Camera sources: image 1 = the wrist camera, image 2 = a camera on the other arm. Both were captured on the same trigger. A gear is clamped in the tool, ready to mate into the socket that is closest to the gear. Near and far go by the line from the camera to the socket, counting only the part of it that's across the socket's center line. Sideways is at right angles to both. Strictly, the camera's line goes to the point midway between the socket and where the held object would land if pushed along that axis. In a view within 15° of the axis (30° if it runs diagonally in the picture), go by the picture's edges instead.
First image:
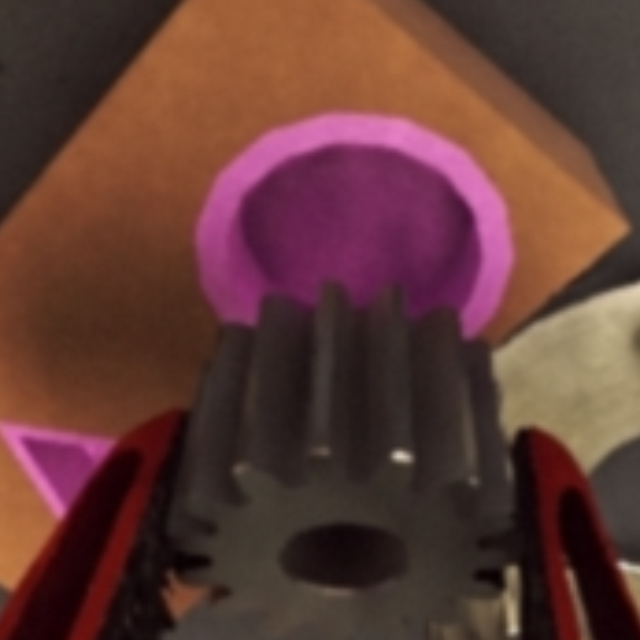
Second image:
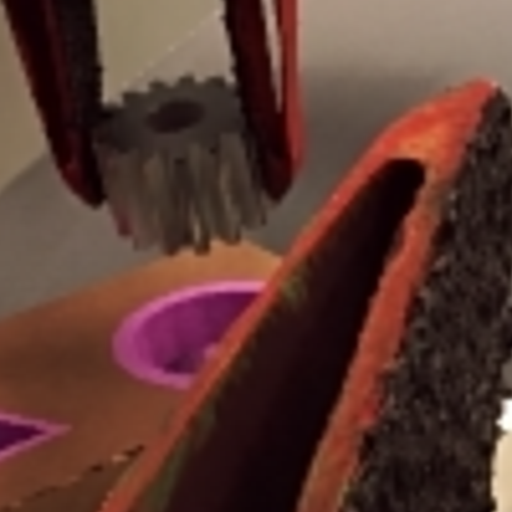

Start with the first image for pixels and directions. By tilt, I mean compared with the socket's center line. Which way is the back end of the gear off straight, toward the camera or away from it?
Away from the camera, by 10.7°.
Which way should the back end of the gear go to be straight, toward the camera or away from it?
Toward the camera, by 10.7°.
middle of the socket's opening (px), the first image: (354, 258)
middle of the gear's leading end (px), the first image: (350, 384)
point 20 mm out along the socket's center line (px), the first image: (351, 327)
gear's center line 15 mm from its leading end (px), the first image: (348, 480)
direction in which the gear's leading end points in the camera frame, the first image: [-0.01, -0.56, 0.83]
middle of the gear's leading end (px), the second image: (196, 207)
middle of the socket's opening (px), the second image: (220, 330)
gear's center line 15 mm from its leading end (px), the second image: (183, 153)
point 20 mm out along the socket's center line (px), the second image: (205, 257)
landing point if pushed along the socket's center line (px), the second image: (221, 330)
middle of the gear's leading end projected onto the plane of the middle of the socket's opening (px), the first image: (356, 258)
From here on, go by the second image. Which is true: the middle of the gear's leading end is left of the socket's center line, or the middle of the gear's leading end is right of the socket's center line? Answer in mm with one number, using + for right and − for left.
0.4
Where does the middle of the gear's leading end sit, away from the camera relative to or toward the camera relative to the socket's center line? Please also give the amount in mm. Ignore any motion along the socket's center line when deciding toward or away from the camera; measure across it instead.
0.0 mm
